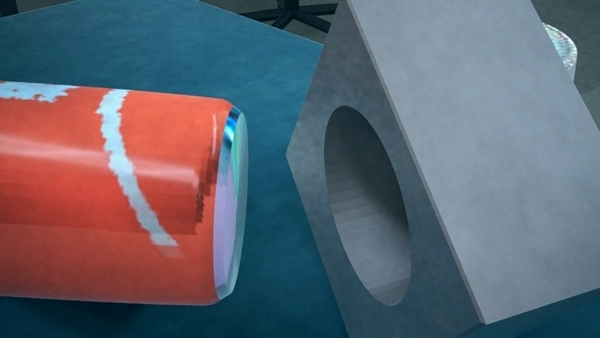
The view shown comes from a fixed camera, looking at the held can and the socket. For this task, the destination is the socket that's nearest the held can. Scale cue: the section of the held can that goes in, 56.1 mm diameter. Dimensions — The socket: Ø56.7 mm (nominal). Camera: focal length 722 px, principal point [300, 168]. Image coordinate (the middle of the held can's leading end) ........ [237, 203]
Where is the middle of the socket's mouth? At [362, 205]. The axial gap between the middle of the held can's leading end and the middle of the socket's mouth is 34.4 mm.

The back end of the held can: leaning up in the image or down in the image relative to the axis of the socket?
Up
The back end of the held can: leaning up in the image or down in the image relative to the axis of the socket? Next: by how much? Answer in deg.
Up, 17.9°
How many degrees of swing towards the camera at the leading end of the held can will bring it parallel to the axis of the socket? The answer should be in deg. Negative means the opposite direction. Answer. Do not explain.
-17.2
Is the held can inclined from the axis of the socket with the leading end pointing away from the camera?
No
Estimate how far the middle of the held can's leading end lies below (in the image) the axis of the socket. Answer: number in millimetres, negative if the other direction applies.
-9.1
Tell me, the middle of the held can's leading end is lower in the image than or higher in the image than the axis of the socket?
Higher
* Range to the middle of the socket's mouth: 20.2 cm
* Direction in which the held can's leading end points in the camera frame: [1.00, 0.06, -0.03]
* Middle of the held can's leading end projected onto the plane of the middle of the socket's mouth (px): [355, 173]
